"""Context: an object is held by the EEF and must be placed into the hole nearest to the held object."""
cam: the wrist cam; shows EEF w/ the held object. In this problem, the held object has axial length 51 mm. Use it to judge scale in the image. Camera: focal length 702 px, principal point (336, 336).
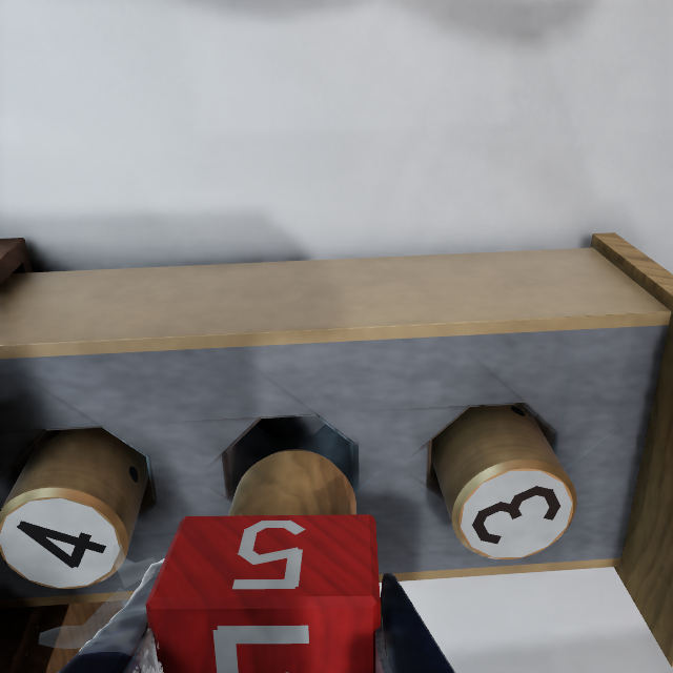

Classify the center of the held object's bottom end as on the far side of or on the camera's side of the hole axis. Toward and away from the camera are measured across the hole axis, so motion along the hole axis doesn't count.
Camera's side
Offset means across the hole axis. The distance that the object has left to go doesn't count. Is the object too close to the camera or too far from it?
Too close
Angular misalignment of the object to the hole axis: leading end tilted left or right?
Right
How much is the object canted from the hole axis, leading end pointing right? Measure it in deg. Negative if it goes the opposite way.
+5
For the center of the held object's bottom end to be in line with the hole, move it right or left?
Left
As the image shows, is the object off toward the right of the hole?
Yes
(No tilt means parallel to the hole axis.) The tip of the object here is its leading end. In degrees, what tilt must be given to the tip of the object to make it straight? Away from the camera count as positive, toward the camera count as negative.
-8°
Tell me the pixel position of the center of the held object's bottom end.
(296, 496)
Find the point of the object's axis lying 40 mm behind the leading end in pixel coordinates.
(276, 637)
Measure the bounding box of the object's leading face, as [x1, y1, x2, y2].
[242, 446, 351, 543]
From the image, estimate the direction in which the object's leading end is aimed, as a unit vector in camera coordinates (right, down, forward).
[0.02, -0.30, 0.95]
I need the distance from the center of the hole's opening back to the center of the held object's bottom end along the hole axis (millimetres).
10.6 mm
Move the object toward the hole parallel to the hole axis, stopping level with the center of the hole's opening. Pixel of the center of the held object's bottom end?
(295, 464)
